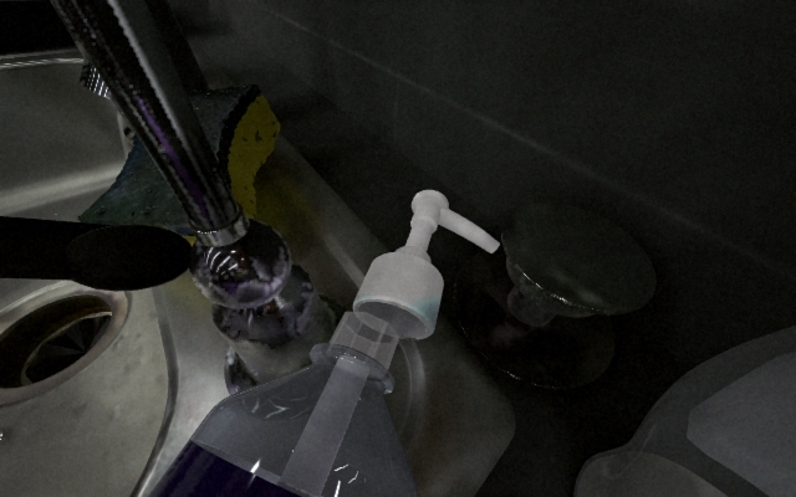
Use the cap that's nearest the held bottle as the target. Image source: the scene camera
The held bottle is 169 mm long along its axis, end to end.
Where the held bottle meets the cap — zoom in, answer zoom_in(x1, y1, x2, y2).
zoom_in(220, 217, 500, 497)
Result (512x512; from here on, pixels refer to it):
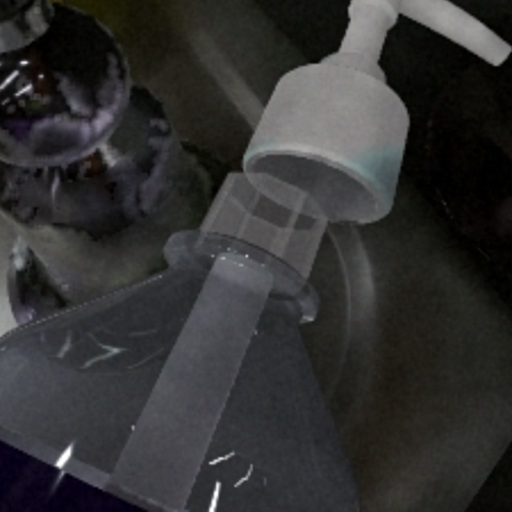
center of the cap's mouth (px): [313, 188]
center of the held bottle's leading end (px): [273, 204]
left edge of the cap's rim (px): [252, 166]
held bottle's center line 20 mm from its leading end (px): [217, 332]
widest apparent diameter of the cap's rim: 130 px
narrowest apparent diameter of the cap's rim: 52 px
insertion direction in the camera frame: [0.29, -0.75, 0.60]
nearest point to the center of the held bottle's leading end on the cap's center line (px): [309, 201]
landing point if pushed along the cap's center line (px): [278, 192]
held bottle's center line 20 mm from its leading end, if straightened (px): [223, 337]
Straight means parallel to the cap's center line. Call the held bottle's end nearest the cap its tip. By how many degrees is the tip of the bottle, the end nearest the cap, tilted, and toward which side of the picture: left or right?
3° to the right
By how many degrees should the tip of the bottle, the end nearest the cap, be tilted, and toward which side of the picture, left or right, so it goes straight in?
3° to the left
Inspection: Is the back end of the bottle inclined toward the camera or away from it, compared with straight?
The back end is inclined 5° toward the camera.
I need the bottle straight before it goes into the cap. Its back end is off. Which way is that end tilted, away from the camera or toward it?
Toward the camera.
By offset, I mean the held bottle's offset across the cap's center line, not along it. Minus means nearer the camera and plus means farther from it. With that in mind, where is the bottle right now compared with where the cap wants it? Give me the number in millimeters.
+7 mm
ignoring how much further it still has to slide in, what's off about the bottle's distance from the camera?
it's too far
